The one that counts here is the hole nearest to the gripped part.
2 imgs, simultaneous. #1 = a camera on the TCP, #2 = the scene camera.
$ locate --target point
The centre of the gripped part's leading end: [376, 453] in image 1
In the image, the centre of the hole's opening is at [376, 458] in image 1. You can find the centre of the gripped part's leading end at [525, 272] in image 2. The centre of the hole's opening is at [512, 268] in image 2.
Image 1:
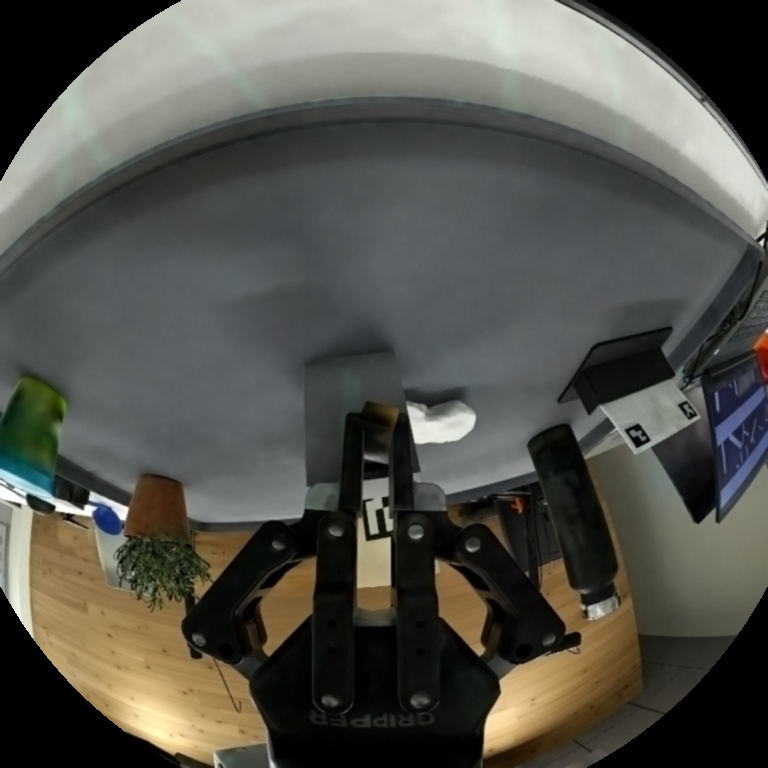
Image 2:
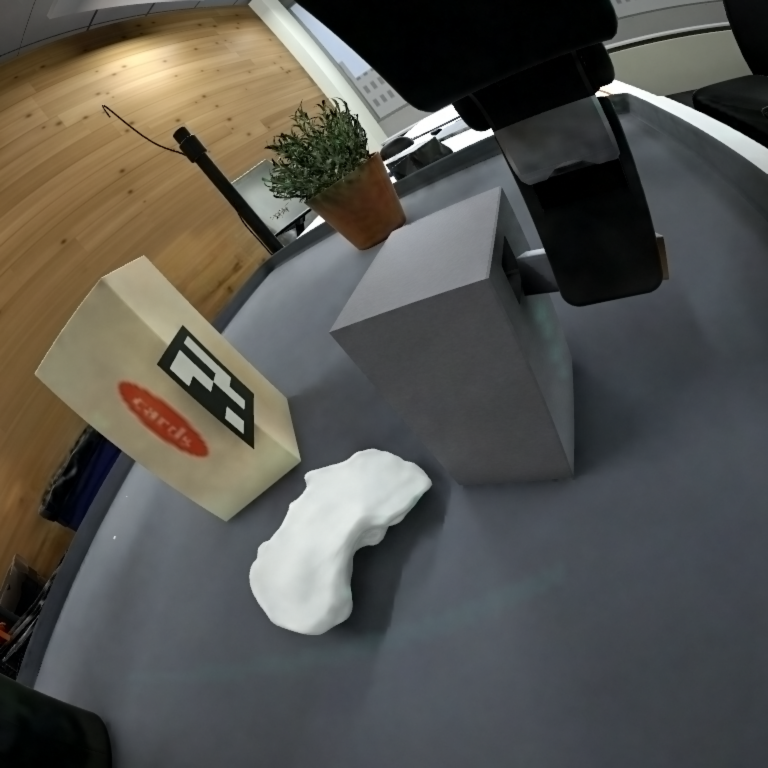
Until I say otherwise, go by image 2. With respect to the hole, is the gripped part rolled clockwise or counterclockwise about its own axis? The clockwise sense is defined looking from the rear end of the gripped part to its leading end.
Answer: Clockwise
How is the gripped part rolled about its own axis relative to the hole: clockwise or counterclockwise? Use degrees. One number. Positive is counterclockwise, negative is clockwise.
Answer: -23
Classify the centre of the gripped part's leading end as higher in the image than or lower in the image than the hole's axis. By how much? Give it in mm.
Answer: Lower, 1.8 mm
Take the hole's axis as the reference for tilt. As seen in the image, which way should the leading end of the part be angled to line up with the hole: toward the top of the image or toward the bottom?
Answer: bottom
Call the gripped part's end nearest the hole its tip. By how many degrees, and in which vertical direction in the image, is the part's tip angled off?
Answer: 7° up
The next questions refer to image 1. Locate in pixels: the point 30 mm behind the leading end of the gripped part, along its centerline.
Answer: [379, 416]
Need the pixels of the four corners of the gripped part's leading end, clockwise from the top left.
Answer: [365, 441], [393, 448], [388, 464], [360, 457]
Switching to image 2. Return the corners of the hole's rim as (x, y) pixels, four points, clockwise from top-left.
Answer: [504, 234], [521, 270], [520, 306], [501, 265]
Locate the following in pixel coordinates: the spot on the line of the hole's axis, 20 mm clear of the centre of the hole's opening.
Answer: [594, 244]
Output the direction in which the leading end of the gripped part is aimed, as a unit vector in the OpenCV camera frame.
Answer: [-0.81, 0.05, 0.58]
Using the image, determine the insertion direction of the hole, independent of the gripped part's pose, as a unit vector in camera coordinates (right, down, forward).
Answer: [-0.79, 0.17, 0.59]
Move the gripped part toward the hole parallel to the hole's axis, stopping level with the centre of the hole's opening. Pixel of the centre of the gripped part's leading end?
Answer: [515, 275]
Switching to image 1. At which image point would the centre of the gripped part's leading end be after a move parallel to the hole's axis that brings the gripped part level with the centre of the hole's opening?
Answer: [377, 455]
